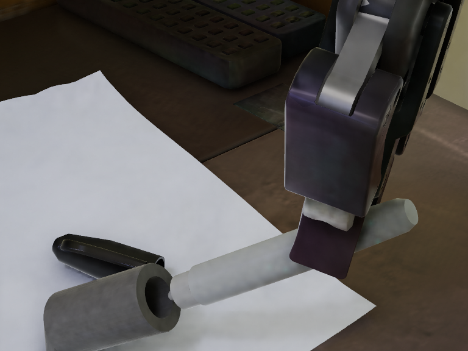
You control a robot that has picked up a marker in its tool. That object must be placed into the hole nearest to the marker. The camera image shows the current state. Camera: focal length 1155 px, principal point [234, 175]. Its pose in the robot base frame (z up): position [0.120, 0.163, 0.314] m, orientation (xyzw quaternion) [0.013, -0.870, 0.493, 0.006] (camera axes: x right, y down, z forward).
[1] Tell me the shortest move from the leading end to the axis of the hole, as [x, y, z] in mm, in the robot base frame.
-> [2.6, 3.0, 2.2]
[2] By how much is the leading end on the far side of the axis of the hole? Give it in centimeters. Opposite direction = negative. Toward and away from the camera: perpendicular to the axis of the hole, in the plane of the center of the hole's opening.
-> 0.4
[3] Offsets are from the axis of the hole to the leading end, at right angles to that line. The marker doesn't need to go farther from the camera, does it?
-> No, it doesn't.
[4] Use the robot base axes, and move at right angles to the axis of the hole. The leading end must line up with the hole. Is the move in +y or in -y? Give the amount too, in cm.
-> 0.3 cm +y
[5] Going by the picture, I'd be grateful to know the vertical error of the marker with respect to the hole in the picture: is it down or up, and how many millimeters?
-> Down, 1 mm
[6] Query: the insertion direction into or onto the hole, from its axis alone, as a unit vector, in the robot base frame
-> [0.79, -0.30, -0.53]
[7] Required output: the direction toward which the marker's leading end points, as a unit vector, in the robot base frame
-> [0.78, -0.28, -0.56]
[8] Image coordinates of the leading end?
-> [169, 296]
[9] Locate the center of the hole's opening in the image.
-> [159, 297]
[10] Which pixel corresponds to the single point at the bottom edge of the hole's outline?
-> [164, 318]
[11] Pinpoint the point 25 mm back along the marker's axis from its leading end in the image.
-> [219, 279]
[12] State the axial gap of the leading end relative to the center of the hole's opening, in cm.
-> 0.2
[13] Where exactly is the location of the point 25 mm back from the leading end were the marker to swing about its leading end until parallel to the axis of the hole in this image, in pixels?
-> [220, 281]
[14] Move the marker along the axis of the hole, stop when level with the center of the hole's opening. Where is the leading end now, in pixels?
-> [166, 297]
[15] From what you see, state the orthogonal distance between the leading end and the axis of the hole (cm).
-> 0.4
